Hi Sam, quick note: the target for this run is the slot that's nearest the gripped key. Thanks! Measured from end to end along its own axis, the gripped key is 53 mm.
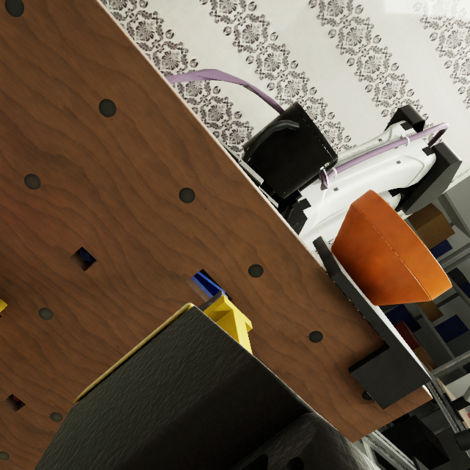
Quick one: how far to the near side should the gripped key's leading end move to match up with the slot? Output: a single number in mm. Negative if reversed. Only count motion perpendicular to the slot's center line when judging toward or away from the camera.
-2.8

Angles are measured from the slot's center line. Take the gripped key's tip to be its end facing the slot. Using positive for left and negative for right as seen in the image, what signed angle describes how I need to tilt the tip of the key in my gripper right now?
-7°

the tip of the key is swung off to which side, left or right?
left

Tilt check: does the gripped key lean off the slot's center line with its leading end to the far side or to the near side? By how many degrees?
Far side, 2°

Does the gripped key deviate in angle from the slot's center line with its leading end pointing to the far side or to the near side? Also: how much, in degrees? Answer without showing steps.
Far side, 2°
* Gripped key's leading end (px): (207, 306)
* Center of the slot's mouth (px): (209, 290)
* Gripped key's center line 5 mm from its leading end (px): (208, 314)
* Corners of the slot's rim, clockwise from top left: (186, 281), (202, 268), (232, 299), (215, 311)
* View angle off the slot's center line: 30°
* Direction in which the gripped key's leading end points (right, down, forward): [-0.11, -0.36, 0.93]
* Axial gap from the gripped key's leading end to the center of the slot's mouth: 16.6 mm
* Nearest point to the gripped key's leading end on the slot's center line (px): (205, 313)
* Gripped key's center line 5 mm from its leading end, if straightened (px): (206, 314)
